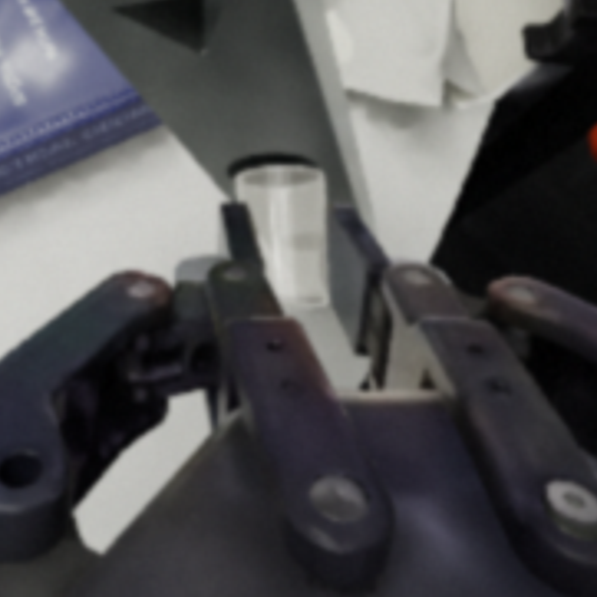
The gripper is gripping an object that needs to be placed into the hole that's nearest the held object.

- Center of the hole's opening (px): (271, 170)
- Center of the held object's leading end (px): (279, 177)
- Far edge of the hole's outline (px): (272, 186)
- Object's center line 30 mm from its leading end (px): (284, 288)
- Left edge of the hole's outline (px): (226, 172)
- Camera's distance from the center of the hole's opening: 17.7 cm
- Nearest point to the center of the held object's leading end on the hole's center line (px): (272, 177)
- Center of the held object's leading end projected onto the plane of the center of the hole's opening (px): (279, 170)
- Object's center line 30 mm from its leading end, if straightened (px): (284, 286)
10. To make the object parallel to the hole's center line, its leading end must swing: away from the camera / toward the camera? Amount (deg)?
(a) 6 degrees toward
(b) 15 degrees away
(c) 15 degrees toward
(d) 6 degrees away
d
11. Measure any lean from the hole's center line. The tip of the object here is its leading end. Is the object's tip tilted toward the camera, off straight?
Yes.
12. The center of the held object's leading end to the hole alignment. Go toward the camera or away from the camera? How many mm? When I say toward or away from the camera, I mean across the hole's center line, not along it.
Unclear from this view: somewhere between 3.0 mm toward and 8.0 mm away. I'd look again from closer, or from another side.
